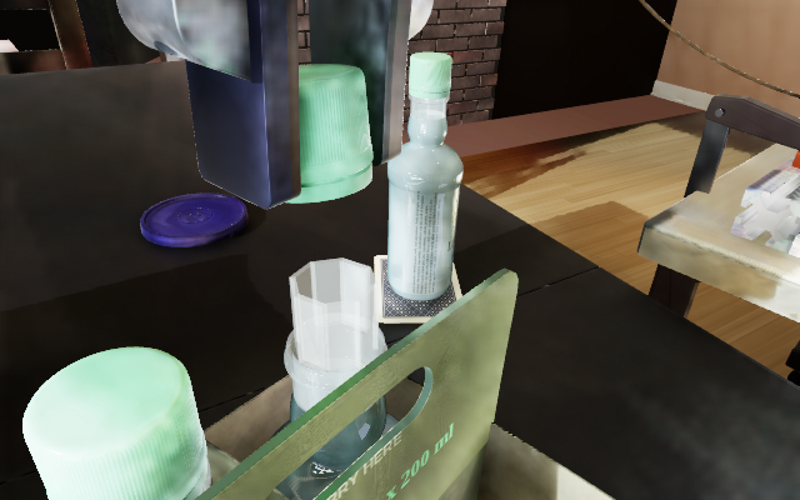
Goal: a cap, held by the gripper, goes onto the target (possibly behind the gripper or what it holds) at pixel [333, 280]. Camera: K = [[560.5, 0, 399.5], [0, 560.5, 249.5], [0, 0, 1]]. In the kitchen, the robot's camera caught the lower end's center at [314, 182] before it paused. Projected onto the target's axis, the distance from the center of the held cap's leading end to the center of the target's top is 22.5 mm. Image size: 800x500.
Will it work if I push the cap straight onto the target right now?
No. Tilt the cap's tail end 4.3° right and 4.4° to the near side, pivoting on its lower end. Shift the cap 3.1 mm right and 4.6 mm to the near side. Then push it straight on.
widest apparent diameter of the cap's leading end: 117 px
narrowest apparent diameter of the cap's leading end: 38 px
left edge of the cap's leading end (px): [255, 188]
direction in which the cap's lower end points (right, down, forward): [0.06, 0.89, 0.44]
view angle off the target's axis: 56.7°
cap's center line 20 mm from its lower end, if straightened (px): [309, 87]
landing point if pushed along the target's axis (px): [319, 270]
